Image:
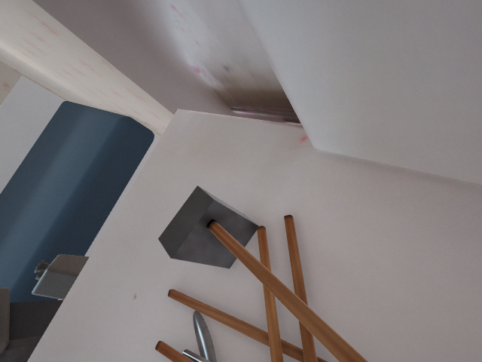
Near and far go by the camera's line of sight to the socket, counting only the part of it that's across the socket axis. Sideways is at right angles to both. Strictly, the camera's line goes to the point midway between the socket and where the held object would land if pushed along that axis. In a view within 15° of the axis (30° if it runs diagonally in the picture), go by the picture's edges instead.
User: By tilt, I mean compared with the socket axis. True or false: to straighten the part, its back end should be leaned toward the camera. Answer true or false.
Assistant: false

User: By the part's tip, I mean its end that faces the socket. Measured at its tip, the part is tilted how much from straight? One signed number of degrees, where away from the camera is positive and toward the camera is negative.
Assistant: +4°

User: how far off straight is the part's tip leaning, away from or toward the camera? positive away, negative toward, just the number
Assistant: +4°
